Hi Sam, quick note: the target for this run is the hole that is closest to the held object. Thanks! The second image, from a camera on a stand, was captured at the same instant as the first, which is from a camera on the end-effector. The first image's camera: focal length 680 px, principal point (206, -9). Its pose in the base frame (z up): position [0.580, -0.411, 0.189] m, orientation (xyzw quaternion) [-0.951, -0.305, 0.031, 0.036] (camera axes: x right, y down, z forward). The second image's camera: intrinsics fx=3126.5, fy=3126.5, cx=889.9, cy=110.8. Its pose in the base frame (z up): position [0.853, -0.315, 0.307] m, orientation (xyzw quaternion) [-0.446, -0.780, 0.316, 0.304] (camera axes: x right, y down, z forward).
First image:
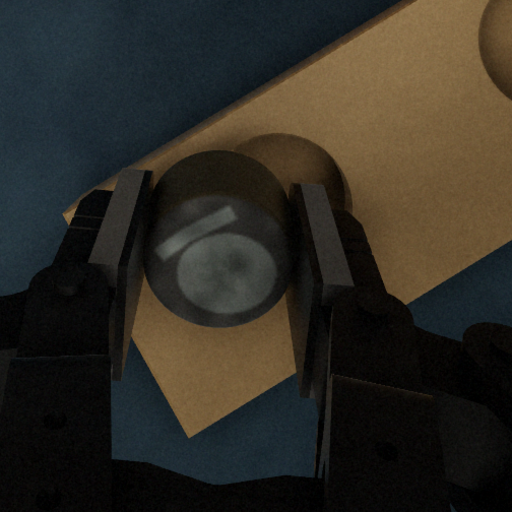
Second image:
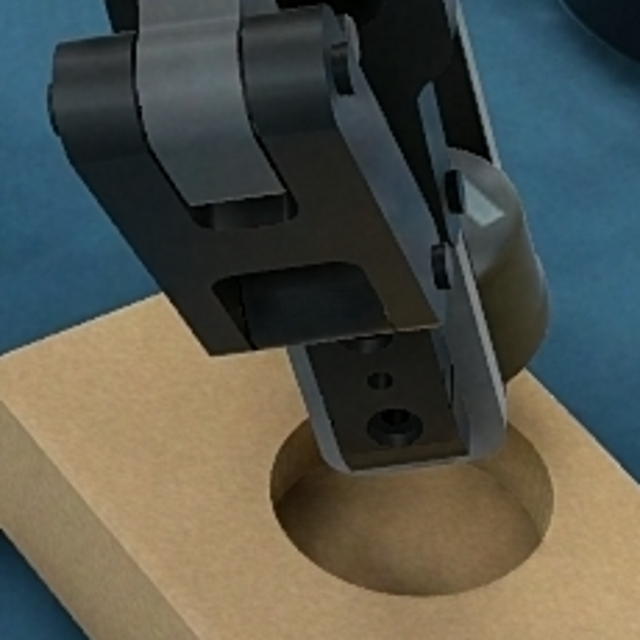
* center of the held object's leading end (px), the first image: (219, 215)
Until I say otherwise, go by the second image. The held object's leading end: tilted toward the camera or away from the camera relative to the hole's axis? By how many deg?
3° away
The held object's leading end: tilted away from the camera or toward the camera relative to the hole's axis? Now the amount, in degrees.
3° away
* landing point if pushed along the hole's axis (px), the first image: (220, 200)
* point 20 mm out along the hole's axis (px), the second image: (429, 374)
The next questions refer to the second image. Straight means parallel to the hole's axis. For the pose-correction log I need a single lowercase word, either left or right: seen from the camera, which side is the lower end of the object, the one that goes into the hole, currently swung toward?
right
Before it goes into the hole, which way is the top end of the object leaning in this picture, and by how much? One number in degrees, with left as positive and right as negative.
17°
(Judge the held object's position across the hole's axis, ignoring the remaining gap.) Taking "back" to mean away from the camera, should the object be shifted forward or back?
forward
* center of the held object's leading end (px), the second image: (428, 326)
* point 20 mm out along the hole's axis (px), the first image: (285, 229)
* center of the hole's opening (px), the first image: (278, 207)
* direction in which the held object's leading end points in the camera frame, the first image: [0.04, -0.21, 0.98]
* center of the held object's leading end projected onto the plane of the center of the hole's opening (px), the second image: (417, 409)
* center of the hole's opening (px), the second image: (413, 489)
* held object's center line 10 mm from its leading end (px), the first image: (218, 241)
